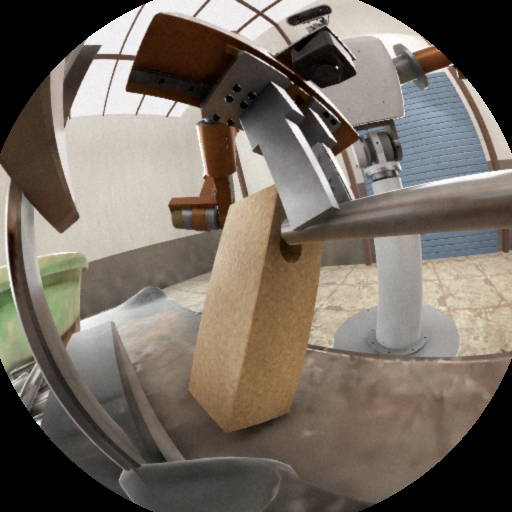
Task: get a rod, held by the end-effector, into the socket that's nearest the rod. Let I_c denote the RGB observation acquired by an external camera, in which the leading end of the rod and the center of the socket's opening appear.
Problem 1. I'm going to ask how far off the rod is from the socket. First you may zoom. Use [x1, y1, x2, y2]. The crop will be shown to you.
[230, 170, 410, 350]
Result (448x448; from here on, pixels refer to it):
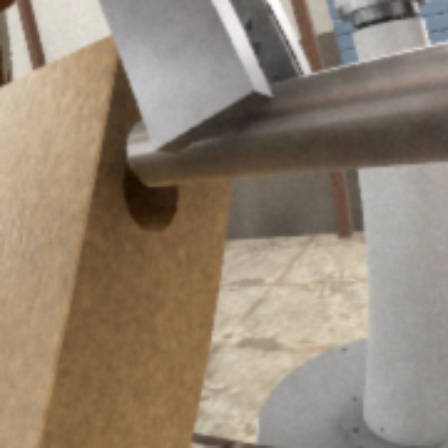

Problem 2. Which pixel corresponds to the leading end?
(143, 154)

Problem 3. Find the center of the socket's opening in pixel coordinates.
(152, 189)

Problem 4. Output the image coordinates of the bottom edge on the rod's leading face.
(149, 187)

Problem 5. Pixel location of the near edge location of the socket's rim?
(123, 195)

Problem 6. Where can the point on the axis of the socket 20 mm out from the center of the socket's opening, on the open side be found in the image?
(255, 176)

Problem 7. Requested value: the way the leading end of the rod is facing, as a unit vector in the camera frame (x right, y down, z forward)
[-0.64, 0.06, 0.77]

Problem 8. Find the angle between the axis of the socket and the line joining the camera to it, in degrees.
51°

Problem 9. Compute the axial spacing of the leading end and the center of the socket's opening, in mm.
2.1 mm

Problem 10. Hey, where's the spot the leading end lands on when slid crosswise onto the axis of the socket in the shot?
(162, 188)

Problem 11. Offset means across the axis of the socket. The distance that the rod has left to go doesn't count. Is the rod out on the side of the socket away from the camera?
No

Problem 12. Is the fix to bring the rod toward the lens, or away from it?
Away from the lens, 3.6 mm.

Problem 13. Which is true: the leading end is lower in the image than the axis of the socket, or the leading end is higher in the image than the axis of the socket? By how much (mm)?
Higher, 6.1 mm

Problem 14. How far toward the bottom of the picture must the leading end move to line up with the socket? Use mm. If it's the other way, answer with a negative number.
6.1

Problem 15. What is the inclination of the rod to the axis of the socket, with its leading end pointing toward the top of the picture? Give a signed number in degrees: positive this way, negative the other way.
0
